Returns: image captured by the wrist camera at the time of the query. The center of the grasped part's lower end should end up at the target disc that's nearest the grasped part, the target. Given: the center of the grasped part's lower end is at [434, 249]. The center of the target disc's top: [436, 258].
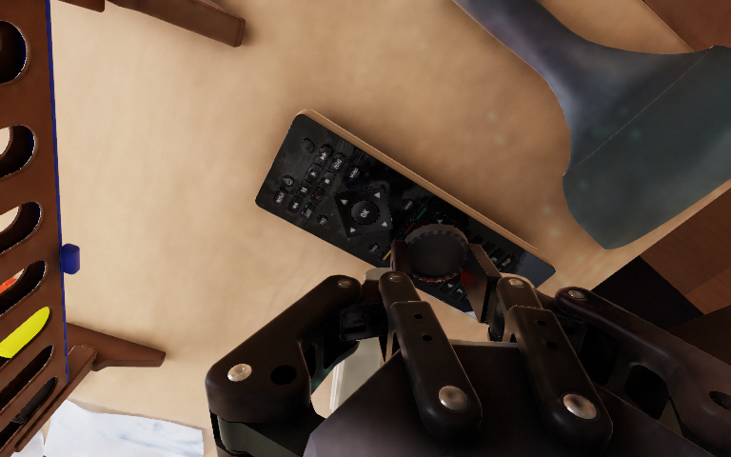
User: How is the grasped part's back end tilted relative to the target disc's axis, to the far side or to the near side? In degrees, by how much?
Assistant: Far side, 5°
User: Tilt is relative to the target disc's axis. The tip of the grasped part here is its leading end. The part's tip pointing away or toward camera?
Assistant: toward
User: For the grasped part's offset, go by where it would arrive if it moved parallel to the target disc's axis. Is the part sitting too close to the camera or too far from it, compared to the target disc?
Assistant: Too close
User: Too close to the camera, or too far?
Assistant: Too close.
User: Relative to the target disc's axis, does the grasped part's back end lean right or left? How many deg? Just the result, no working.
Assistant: Left, 2°
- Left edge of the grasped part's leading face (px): [401, 255]
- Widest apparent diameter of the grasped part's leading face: 67 px
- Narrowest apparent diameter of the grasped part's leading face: 50 px
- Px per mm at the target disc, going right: 1.9
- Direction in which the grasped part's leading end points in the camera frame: [0.05, -0.60, 0.80]
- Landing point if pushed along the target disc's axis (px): [433, 244]
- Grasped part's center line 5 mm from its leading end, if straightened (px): [435, 255]
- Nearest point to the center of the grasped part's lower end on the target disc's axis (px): [437, 263]
